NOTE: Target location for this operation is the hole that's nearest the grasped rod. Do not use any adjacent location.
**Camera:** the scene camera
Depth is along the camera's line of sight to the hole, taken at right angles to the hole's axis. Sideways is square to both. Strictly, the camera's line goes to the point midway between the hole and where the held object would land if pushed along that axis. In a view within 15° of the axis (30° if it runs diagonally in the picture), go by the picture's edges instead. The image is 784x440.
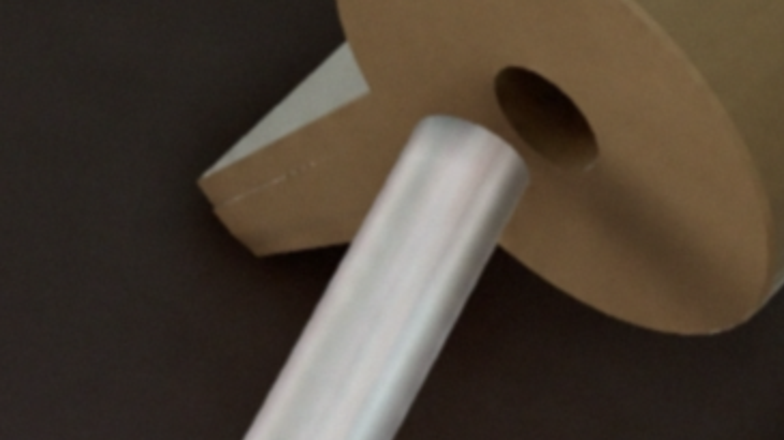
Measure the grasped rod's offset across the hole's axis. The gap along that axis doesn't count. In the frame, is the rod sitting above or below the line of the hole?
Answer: Above
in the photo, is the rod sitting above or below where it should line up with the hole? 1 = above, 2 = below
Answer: 1
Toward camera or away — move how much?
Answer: 1.3 mm toward the camera.
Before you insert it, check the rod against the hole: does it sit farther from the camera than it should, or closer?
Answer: Farther
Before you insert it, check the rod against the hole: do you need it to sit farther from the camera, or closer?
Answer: Closer
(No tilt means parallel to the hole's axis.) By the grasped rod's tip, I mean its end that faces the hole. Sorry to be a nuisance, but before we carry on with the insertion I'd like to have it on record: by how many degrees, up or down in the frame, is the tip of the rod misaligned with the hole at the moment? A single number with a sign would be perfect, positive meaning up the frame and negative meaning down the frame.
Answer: +15°
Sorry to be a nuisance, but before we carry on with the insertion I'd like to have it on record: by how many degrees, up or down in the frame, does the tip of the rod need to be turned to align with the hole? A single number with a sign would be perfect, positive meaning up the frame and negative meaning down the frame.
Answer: -15°
